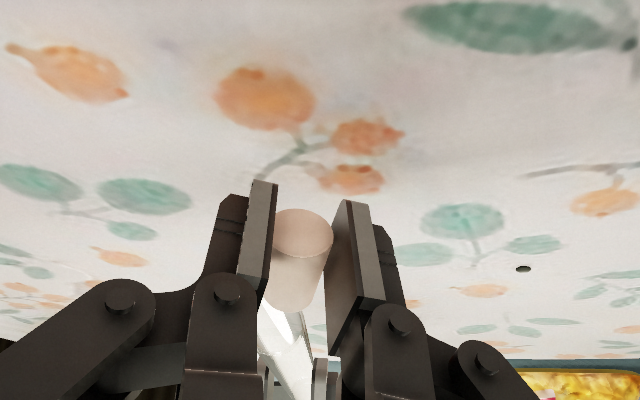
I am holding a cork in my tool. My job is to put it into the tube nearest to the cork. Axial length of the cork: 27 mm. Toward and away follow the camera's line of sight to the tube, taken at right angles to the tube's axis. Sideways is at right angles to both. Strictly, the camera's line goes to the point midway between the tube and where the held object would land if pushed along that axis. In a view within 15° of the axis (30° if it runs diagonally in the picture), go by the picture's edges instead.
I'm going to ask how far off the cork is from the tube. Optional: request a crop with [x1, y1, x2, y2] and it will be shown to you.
[180, 210, 370, 400]
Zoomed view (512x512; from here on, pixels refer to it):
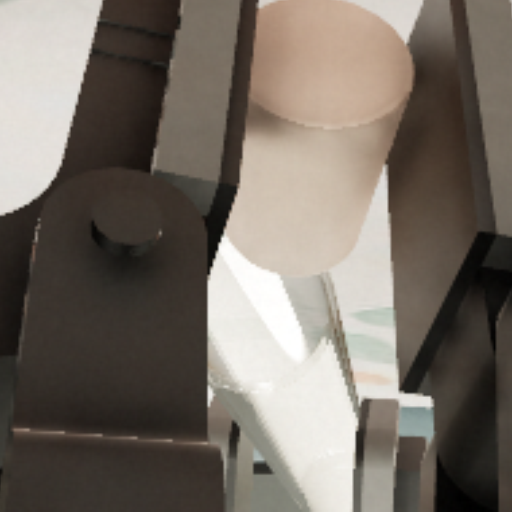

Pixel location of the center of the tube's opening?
(255, 306)

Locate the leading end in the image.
(291, 221)

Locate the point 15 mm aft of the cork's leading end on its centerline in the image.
(307, 135)

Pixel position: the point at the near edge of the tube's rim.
(279, 376)

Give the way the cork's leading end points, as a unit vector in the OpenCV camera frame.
[-0.16, 0.74, 0.65]

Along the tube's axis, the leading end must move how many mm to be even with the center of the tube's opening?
Unclear from nearly end-on: roughly 7 to 24 mm. A side view would help.

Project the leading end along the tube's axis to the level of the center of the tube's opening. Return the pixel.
(297, 244)

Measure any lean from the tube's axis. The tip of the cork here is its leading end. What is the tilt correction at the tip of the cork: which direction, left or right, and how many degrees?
Right, 18°

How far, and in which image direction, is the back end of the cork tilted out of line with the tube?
18° to the right

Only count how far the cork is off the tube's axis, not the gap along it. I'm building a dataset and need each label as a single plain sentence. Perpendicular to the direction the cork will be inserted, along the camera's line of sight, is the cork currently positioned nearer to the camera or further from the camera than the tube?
It is positioned further from the camera.

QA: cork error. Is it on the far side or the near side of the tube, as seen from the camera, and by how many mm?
Far side, 5.2 mm

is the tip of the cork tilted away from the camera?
no

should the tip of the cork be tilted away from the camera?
yes

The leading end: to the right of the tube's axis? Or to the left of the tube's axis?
Right

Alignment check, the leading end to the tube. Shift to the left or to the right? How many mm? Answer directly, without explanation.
7.3 mm left
